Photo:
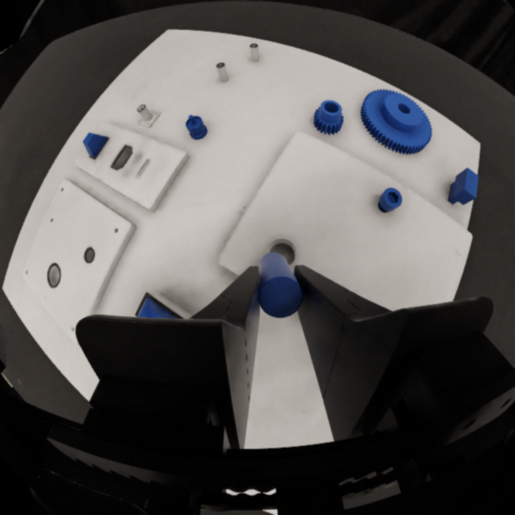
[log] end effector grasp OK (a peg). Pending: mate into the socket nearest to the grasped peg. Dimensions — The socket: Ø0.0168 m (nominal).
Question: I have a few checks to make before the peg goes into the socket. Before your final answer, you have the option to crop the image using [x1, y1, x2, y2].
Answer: [190, 170, 340, 320]
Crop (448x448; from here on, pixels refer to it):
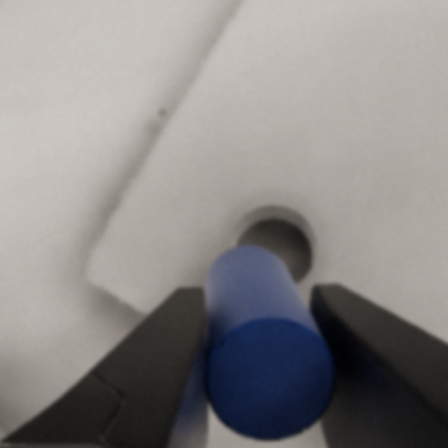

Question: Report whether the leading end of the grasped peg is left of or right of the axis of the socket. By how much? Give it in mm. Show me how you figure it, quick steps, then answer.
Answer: Lower end at (248, 287), socket at (273, 247)
Gap along the axis ≈ 7.3 mm
Pushed straight in, it lands at (249, 290)
Its miss has a component of 24.6 px left
Scale that way ≈ 5.11 px/mm
Offset = 24.6 / 5.11 = 4.8 mm
Answer: Left, 4.8 mm

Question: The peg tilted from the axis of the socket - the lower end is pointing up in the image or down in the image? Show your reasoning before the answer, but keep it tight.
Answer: Lower end at (248, 287)
30 mm back along its center line: (260, 335)
If it were straight, that would be at (241, 265)
The difference has a component of 68.7 px down in the image
At about 6.85 px/mm, that's 68.7 / 6.85 = 10.0 mm
Its back end leans asin(10.0 / 30) = 19° that way, so its lower end points up in the image
Answer: Up

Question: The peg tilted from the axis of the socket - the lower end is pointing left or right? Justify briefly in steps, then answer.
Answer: Lower end at (248, 287)
30 mm back along its center line: (260, 335)
If it were straight, that would be at (241, 265)
The difference has a component of 18.1 px right
At about 6.87 px/mm, that's 18.1 / 6.87 = 2.6 mm
Its back end leans asin(2.6 / 30) = 5° that way, so its lower end points left
Answer: Left

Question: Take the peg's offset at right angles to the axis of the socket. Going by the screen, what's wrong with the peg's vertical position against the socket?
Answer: It's low

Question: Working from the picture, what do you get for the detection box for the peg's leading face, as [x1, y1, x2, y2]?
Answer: [205, 244, 290, 328]

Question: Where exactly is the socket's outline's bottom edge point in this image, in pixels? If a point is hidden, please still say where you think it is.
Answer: (274, 290)

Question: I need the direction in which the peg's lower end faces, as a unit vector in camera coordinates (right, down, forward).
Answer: [0.00, -0.20, 0.98]
